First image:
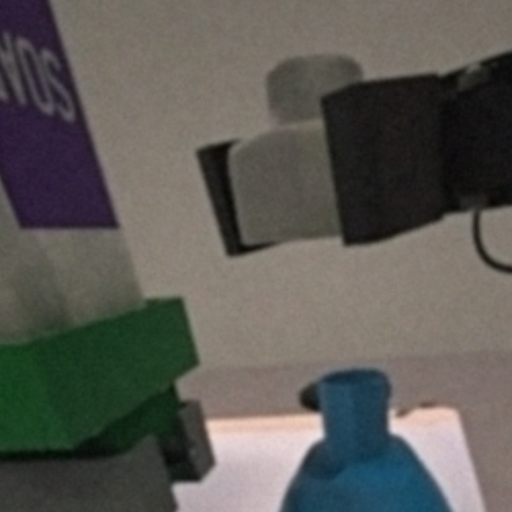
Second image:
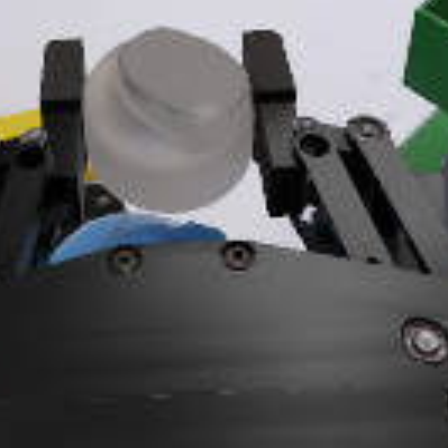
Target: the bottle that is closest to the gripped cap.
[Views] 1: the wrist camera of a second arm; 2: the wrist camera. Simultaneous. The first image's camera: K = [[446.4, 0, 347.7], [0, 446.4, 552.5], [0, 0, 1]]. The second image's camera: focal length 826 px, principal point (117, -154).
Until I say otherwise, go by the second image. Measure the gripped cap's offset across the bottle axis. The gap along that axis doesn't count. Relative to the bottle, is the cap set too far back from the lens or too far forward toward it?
Too far back from the lens, 8.0 mm.

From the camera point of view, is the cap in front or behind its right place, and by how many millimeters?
Behind, 8.0 mm

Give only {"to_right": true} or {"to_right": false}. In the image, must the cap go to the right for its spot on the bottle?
{"to_right": true}

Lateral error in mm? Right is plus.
-4.8 mm
